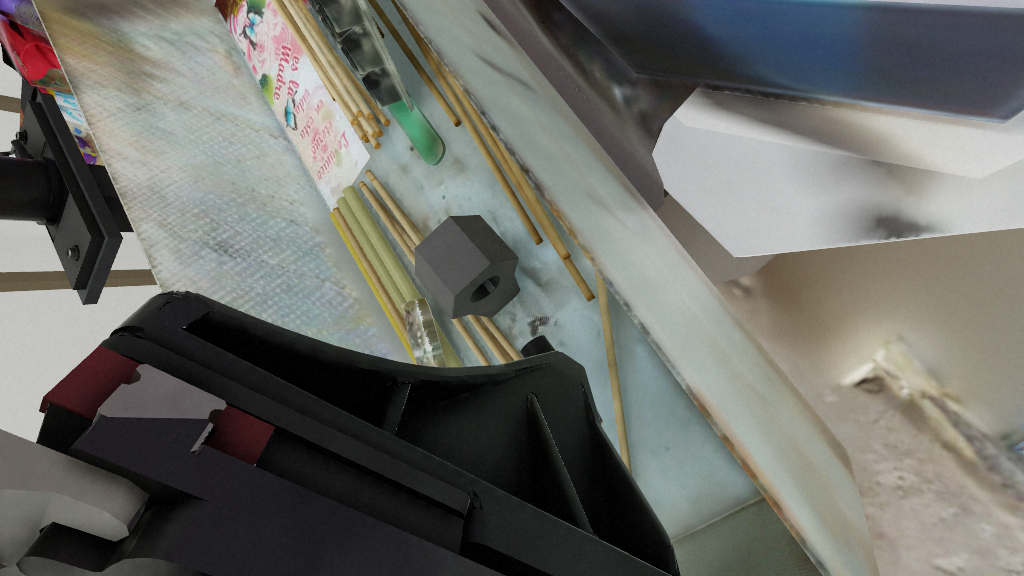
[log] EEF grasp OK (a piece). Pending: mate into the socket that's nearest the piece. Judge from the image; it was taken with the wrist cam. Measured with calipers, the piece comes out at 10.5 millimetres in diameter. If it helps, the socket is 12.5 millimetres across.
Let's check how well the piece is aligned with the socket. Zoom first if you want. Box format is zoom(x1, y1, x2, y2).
zoom(430, 240, 580, 390)
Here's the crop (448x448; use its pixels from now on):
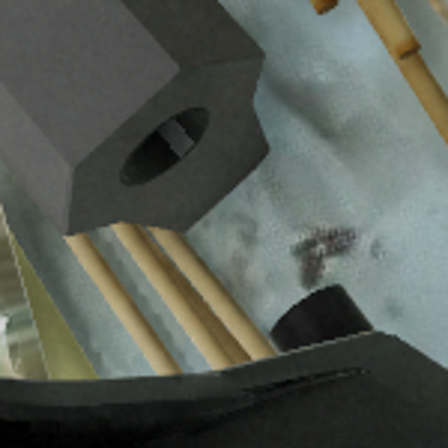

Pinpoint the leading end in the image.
(307, 314)

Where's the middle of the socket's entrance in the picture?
(165, 147)

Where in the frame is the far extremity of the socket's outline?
(177, 161)

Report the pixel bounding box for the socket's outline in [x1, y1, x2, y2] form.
[124, 111, 205, 183]

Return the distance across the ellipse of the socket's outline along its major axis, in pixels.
101

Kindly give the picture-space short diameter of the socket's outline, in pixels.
37

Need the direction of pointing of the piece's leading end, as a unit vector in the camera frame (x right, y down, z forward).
[-0.54, -0.72, 0.44]

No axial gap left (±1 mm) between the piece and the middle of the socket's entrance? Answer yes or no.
No

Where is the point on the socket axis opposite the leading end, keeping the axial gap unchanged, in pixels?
(314, 321)

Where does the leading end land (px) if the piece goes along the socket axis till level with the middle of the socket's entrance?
(155, 137)

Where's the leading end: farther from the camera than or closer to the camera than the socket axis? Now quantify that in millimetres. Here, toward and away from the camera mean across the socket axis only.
5 mm closer

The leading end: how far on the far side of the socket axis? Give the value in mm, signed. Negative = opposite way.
-5

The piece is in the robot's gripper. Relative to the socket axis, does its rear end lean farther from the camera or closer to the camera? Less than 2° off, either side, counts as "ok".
Closer

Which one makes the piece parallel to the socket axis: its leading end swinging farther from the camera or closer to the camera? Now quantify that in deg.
6° closer
